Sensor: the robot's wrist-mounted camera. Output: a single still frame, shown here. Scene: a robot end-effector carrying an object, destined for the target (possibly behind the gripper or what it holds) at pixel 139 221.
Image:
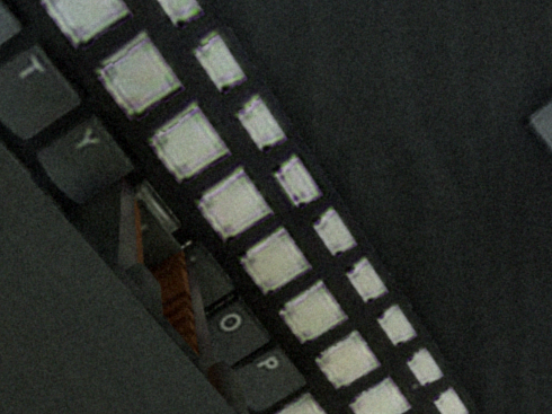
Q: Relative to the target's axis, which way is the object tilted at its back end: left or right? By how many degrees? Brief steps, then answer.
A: Leading end at (133,241)
10 mm back along its center line: (134,267)
If it were straight, that would be at (140,267)
The difference has a component of 5.8 px left
At about 4.9 px/mm, that's 5.8 / 4.9 = 1.2 mm
Its back end leans asin(1.2 / 10) = 7° that way, so its leading end points right
=> Left, 7 deg

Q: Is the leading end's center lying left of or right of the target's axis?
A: Left

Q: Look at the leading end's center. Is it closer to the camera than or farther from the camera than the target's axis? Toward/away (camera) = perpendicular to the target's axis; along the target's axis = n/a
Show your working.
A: Leading end at (133,241), target at (139,221)
Gap along the axis ≈ 2.6 mm
Pushed straight on, it lands at (131,235)
Its miss has a component of 11.4 px farther from the camera
Scale that way ≈ 3.94 px/mm
Offset = 11.4 / 3.94 = 2.9 mm
=> Farther
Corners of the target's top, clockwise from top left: (95,216), (147,182), (182,225), (132,259)
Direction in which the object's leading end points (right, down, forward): [-0.07, -0.46, 0.89]
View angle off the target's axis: 31 deg
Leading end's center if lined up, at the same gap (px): (141,227)
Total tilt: 7 deg
